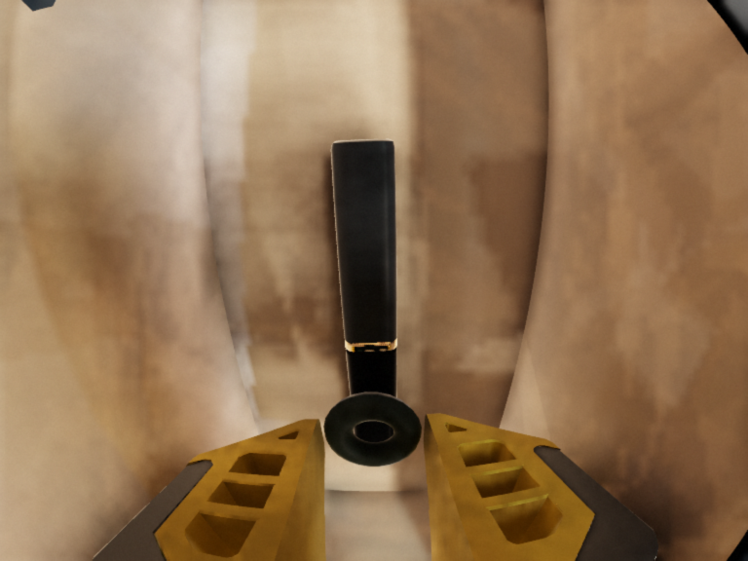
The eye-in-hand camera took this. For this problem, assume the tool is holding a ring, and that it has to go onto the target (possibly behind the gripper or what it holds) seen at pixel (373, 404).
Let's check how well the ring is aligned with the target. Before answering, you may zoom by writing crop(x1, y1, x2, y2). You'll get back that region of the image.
crop(200, 220, 460, 480)
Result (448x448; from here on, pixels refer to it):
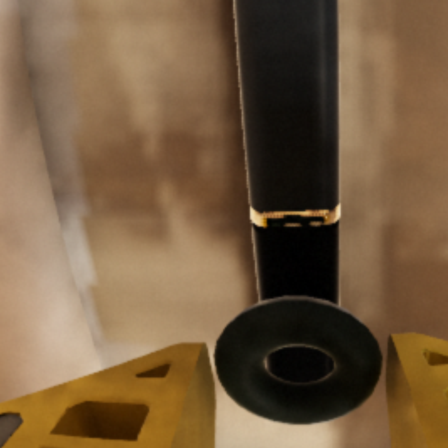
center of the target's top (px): [299, 318]
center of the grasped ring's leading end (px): [298, 351]
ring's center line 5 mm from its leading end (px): [299, 373]
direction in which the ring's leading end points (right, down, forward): [-0.02, -0.36, 0.93]
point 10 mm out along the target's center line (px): [300, 358]
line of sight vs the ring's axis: 45 degrees

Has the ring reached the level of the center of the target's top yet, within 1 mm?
no
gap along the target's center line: 11 mm
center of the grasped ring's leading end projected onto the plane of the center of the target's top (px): [297, 305]
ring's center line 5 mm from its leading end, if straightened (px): [299, 374]

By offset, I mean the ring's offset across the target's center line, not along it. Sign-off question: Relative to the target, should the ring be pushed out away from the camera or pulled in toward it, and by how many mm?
Out away from the camera, 3 mm

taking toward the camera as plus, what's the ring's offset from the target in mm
+3 mm
